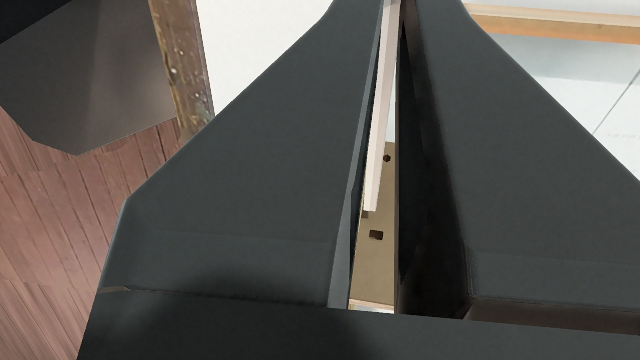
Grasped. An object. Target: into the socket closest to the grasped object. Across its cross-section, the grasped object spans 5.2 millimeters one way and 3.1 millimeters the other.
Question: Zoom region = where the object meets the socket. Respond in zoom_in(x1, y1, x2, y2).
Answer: zoom_in(330, 170, 430, 270)
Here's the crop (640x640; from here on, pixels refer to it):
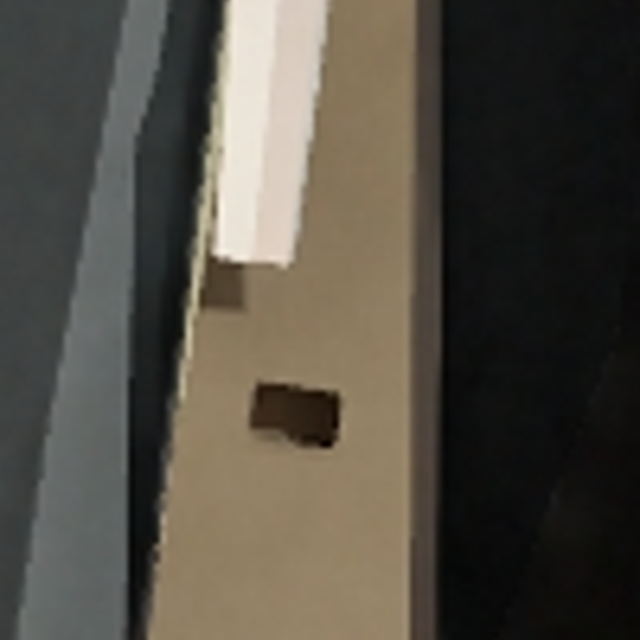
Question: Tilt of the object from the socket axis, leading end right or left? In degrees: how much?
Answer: 1 degree right
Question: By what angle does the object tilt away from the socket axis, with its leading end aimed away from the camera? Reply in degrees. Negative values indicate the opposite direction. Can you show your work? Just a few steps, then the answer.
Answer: If it were straight, the object would be seen about 18° from end-on
It's seen about 21° from end-on
Its back end leans 21 - 18 = 3° farther from the camera, so its leading end points closer to the camera
=> -3
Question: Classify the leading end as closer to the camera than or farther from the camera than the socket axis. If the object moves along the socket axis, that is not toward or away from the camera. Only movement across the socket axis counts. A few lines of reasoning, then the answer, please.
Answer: Leading end at (255,241), socket at (294,415)
Gap along the axis ≈ 14.4 mm
Pushed straight in, it lands at (247,304)
Its miss has a component of 101.0 px farther from the camera
Scale that way ≈ 13.69 px/mm
Offset = 101.0 / 13.69 = 7.4 mm
=> Farther
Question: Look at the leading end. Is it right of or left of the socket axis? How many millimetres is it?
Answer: 4.6 mm left
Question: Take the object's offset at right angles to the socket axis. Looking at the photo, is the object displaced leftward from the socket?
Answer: Yes
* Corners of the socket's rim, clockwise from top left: (254,379), (343,393), (335,451), (245,437)
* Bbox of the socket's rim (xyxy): [245, 379, 343, 451]
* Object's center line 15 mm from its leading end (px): (265,154)
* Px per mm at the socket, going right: 14.4
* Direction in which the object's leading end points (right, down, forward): [0.05, 0.41, 0.91]
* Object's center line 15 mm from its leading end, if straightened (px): (266,167)
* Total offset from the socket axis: 8.7 mm
